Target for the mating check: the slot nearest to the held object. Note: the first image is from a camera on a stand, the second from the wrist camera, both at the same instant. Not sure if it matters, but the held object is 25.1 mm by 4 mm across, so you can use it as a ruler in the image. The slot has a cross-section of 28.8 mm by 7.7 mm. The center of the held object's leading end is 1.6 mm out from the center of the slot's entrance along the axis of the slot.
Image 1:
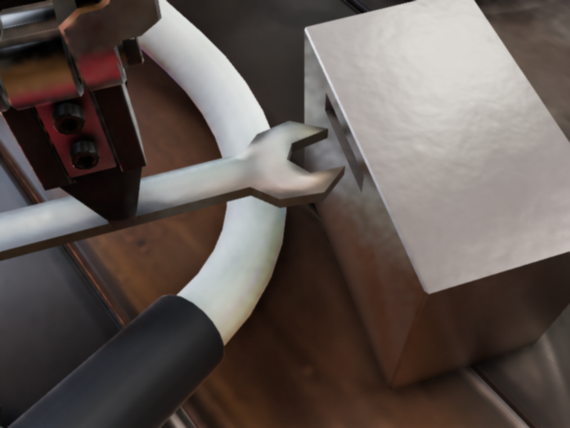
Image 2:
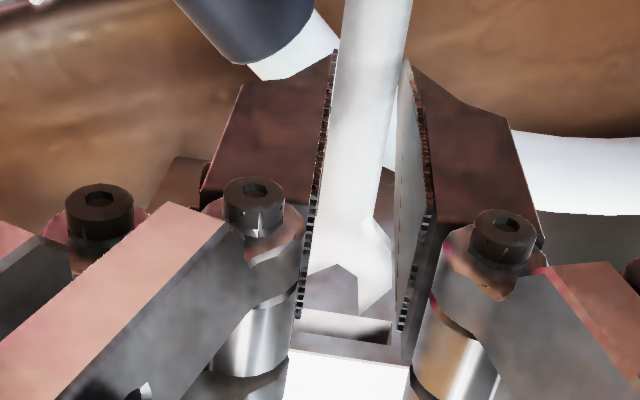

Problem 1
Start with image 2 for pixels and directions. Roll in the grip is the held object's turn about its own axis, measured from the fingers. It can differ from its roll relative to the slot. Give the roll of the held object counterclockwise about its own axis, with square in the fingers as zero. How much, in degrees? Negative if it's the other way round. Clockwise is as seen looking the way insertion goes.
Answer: -0.4
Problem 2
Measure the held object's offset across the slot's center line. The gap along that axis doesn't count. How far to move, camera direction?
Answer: 4.0 mm toward the camera.
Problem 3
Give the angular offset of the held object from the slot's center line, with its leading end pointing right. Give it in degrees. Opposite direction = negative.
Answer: -0.5
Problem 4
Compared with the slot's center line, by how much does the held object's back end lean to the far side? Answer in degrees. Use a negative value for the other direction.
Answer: -1.4
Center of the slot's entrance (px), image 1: [343, 141]
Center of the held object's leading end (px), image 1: [336, 151]
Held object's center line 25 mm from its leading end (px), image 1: [246, 174]
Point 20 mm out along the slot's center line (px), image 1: [270, 160]
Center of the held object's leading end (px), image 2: [329, 306]
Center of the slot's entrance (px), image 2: [326, 323]
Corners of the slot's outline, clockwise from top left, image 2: [264, 302], [391, 321], [391, 345], [258, 325]
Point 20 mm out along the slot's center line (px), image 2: [338, 251]
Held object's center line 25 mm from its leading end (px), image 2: [344, 215]
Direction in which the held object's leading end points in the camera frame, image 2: [-0.12, 0.82, 0.56]
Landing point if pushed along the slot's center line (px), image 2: [328, 311]
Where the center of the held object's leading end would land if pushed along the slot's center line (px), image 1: [342, 150]
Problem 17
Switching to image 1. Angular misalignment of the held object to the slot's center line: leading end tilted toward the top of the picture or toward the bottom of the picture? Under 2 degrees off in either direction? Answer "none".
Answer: none
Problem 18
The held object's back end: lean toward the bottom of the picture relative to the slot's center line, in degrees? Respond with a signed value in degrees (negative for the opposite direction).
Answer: -1.2
